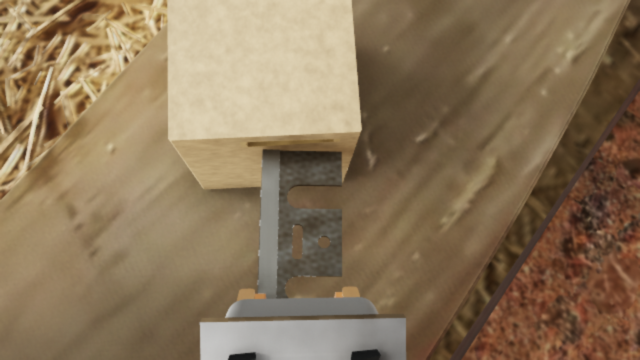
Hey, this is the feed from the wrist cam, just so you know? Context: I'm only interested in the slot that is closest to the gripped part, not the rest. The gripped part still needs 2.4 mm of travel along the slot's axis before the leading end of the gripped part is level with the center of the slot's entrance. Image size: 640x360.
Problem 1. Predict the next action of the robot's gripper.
Swing the gripped part's rear end 4° to the right and 3° further from the camera, pivoting on its leading end. Shift the gripped part 3 mm to the left and 2 mm nearer to the camera. Then slide it straight in.
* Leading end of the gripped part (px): (301, 151)
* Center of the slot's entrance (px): (290, 142)
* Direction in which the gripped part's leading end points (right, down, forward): [0.01, -0.96, 0.27]
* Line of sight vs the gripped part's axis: 72°
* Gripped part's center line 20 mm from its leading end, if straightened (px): (305, 214)
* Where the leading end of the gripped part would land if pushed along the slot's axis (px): (301, 143)
